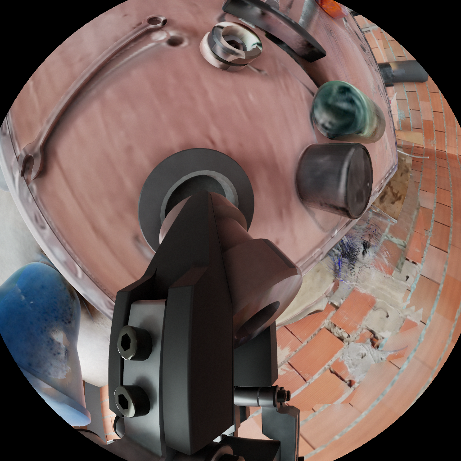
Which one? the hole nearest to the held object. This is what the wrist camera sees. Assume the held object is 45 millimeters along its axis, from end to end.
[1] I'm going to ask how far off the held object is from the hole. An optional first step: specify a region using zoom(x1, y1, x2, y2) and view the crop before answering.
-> zoom(90, 140, 310, 360)
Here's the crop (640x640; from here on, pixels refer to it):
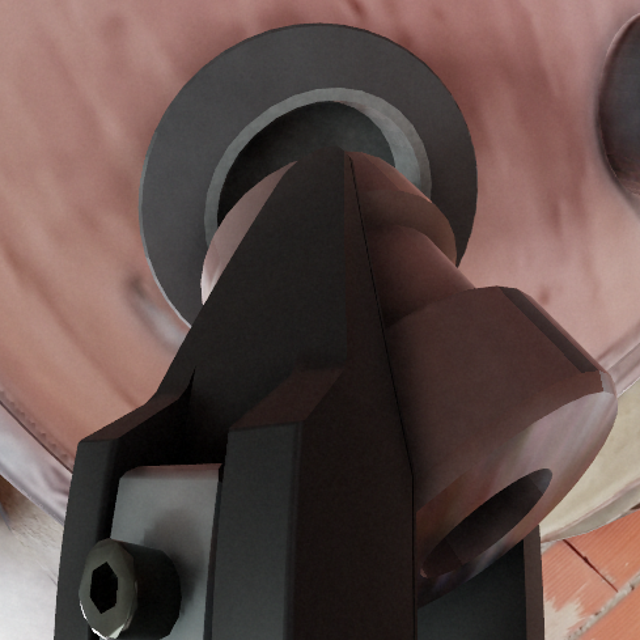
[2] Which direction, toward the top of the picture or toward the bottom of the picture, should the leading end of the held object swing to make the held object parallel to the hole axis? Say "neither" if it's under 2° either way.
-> down
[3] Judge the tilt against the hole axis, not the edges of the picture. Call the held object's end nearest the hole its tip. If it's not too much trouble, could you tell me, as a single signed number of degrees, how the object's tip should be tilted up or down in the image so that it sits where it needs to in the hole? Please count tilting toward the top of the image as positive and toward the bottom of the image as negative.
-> -15°
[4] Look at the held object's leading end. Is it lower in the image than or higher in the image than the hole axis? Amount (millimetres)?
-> lower, 4.5 mm
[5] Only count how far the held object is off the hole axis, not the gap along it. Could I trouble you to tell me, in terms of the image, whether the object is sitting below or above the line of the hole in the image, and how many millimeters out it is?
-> Below, 4.5 mm
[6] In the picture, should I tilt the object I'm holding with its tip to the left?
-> No
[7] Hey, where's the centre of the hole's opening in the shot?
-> [325, 208]
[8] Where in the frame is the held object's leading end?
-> [312, 258]
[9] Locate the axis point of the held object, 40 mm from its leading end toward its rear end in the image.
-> [489, 467]
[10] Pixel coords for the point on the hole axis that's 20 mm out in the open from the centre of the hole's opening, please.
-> [370, 241]
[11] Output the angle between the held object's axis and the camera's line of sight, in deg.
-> 40°
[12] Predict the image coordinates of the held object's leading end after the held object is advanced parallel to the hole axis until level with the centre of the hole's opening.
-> [294, 238]
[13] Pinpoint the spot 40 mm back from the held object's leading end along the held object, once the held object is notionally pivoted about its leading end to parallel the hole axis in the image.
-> [454, 410]
